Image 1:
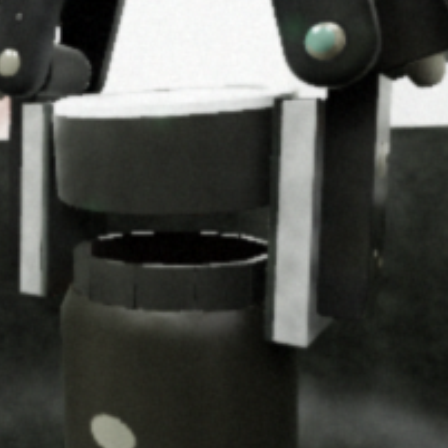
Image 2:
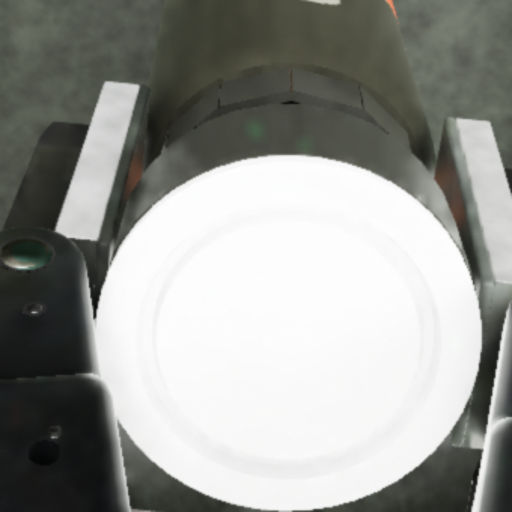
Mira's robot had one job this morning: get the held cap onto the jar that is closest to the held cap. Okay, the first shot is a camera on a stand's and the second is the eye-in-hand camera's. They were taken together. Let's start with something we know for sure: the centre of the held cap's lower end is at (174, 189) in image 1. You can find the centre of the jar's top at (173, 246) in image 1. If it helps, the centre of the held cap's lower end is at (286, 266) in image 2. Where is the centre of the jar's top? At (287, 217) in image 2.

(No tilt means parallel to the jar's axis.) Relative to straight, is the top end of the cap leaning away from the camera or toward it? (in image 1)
It leans 6.0 degrees toward the camera.
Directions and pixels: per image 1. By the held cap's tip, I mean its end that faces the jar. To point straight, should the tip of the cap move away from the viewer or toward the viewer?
toward
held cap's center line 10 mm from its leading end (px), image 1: (172, 132)
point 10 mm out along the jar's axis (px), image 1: (172, 190)
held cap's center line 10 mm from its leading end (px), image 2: (287, 310)
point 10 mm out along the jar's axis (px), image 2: (289, 262)
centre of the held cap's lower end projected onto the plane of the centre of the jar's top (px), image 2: (284, 219)
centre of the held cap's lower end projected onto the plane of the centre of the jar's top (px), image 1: (175, 246)
